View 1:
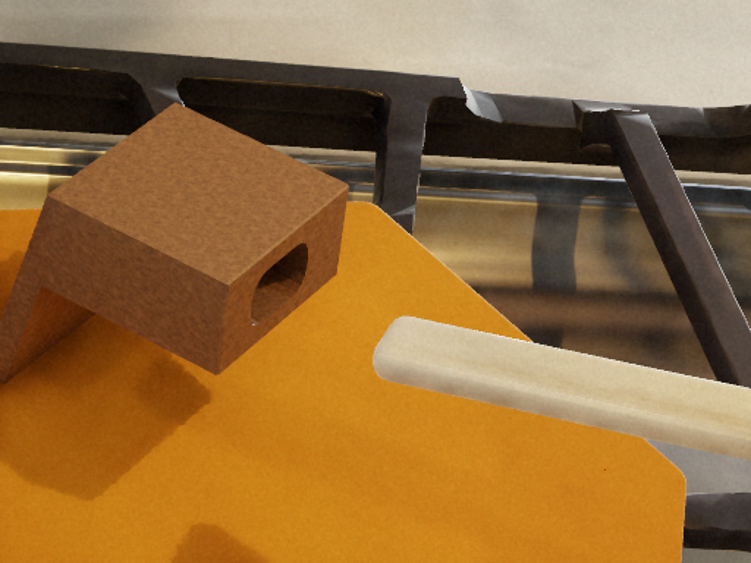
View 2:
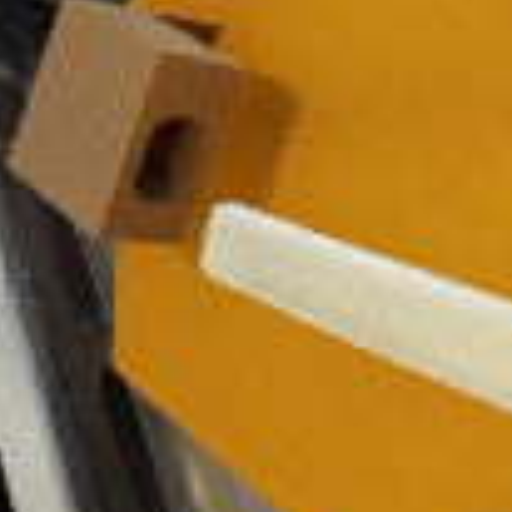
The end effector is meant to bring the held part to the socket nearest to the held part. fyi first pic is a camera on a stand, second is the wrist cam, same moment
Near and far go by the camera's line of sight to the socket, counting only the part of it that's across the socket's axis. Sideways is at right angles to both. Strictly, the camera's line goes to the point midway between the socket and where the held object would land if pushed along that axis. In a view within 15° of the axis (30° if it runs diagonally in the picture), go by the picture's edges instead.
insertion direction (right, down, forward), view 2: [-0.66, -0.26, 0.71]
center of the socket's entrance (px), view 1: (279, 284)
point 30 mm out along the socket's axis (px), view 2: (246, 213)
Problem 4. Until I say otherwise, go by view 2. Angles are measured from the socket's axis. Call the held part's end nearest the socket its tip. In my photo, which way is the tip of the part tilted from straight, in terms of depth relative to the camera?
Away from the camera
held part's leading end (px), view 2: (216, 237)
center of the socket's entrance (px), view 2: (169, 159)
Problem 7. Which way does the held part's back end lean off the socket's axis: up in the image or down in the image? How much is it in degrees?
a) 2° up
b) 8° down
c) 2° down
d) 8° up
d
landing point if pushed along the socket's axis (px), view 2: (147, 185)
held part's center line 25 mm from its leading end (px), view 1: (505, 373)
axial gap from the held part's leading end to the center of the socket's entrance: 27.5 mm
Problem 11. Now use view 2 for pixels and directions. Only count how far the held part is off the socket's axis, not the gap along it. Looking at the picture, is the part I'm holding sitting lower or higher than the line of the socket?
lower
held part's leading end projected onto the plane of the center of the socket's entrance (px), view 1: (263, 286)
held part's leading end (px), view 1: (381, 344)
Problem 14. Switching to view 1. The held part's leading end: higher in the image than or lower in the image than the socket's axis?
lower
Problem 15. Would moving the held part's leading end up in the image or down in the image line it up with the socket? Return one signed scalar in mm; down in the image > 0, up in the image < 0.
-1.7
